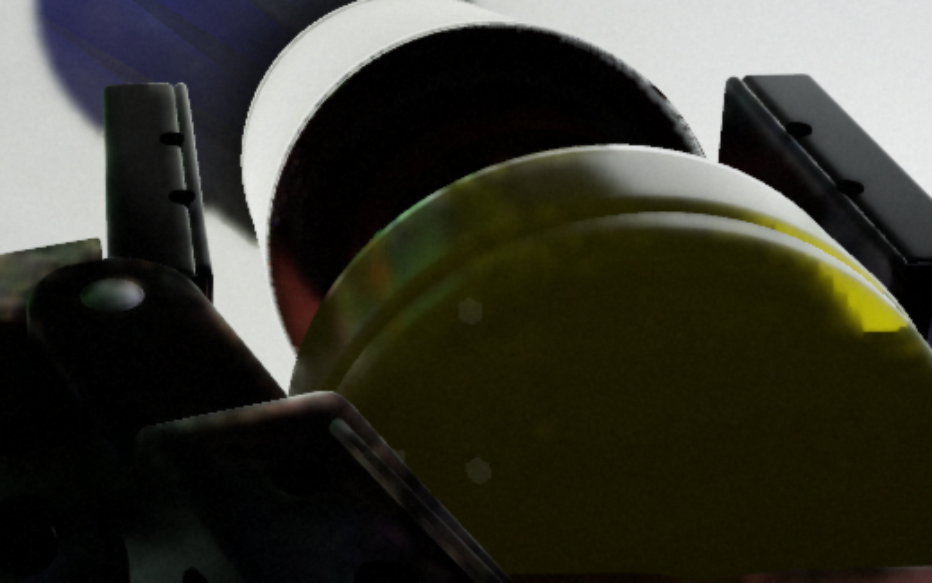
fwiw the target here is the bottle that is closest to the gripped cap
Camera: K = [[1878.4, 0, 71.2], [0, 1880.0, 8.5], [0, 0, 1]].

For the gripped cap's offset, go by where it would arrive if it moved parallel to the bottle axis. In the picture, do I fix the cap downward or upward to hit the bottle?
Fix it downward in the picture.
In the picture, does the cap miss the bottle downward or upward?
It misses upward in the picture.
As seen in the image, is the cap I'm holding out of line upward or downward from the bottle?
upward
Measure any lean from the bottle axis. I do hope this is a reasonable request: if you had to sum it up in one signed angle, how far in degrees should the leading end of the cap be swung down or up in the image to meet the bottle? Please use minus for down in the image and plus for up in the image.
-16°
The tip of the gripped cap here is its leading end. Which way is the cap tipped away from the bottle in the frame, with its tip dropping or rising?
rising
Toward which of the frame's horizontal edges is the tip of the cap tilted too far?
Toward the top edge
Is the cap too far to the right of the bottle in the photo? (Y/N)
N
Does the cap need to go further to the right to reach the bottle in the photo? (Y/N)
Y
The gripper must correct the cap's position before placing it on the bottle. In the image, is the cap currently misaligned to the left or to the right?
To the left
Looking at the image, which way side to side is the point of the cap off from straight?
Left
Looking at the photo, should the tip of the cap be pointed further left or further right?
It should be pointed further right.
